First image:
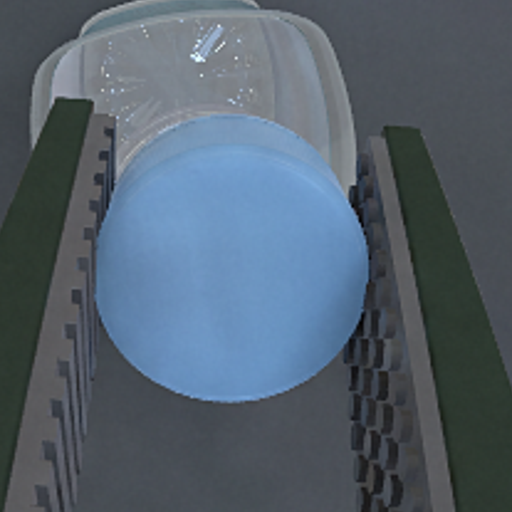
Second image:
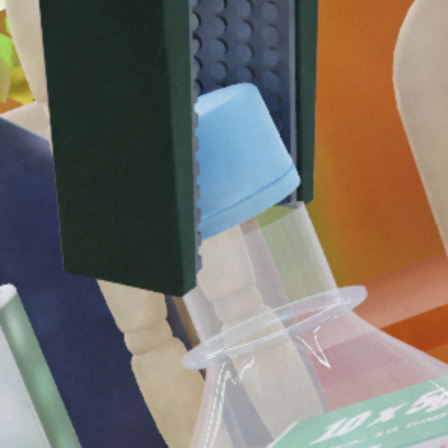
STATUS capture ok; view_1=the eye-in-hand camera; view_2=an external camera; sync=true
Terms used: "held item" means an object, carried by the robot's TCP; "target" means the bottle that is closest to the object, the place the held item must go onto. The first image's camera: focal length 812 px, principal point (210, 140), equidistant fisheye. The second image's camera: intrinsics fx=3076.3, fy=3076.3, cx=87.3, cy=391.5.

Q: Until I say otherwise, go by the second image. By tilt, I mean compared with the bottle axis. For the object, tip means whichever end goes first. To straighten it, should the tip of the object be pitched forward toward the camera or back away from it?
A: The tip should be pitched forward toward the camera.

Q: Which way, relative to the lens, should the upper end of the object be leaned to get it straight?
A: Away from the lens

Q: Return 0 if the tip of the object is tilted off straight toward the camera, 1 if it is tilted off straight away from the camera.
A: 1

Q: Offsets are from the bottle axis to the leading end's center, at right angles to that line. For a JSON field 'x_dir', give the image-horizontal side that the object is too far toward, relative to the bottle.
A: left

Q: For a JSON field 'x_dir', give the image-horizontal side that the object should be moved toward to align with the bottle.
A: right

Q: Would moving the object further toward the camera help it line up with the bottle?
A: Yes

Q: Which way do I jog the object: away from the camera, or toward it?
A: toward

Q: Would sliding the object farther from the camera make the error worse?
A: Yes

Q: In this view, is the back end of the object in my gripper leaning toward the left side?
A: Yes
